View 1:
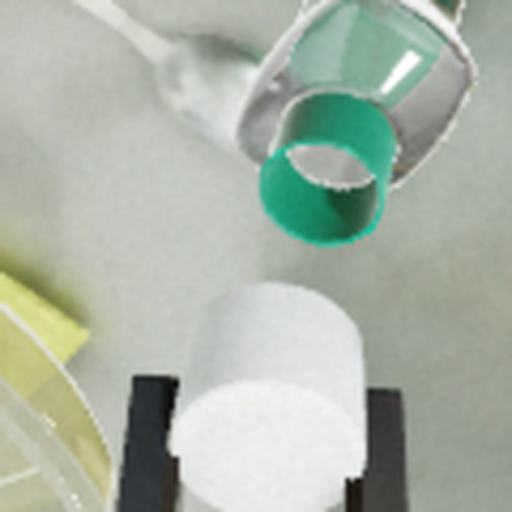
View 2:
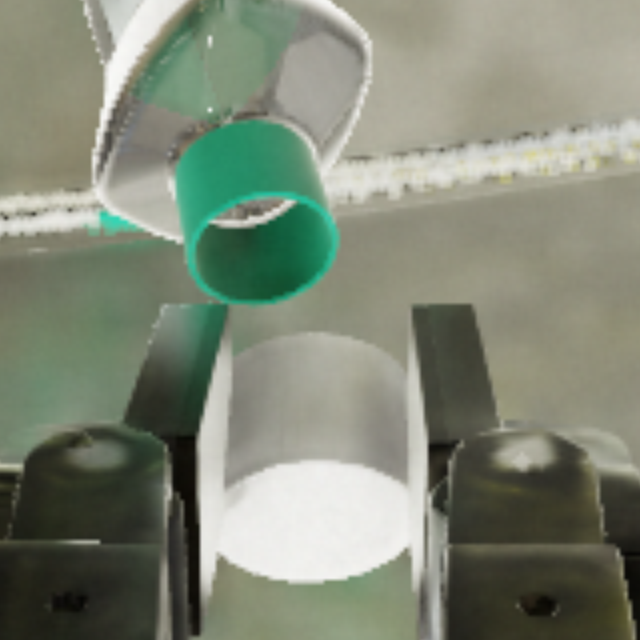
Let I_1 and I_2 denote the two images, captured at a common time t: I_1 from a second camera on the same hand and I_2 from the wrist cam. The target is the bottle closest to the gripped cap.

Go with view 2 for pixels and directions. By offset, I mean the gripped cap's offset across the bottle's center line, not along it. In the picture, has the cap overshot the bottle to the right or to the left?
It has overshot to the right.

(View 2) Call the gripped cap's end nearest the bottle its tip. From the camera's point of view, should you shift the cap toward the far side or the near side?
The far side

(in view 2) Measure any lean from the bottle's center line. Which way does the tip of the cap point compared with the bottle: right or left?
Right
